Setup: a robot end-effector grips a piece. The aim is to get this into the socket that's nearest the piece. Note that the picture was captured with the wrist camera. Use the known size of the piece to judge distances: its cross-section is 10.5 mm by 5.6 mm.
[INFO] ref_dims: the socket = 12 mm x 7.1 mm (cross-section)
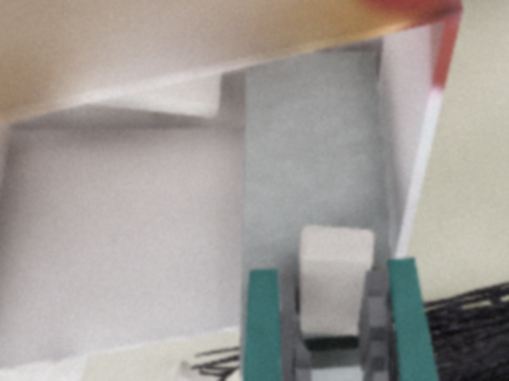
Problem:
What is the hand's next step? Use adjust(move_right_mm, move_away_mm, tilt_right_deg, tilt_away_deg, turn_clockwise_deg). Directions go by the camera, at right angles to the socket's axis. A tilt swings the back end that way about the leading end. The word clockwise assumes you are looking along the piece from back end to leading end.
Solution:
adjust(-0.1, -1.6, -1, -1, -7)

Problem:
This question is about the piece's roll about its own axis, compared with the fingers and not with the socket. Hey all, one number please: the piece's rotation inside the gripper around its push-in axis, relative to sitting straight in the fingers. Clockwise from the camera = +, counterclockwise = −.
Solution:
8°

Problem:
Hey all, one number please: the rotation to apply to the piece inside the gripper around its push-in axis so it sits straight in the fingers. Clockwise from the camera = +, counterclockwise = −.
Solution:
-8°

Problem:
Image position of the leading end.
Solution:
(332, 319)

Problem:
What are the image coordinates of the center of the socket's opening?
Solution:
(331, 329)

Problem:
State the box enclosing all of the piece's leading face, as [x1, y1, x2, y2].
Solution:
[300, 302, 362, 337]

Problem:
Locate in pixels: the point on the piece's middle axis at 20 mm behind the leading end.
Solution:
(335, 275)

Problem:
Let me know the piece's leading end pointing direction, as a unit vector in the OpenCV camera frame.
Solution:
[-0.11, 0.57, 0.82]

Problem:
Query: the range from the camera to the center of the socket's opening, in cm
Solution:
15.1 cm

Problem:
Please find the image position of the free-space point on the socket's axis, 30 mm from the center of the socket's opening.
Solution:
(333, 264)

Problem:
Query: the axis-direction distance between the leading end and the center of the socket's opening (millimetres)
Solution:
0.7

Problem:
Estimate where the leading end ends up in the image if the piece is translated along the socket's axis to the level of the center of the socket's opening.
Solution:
(332, 320)
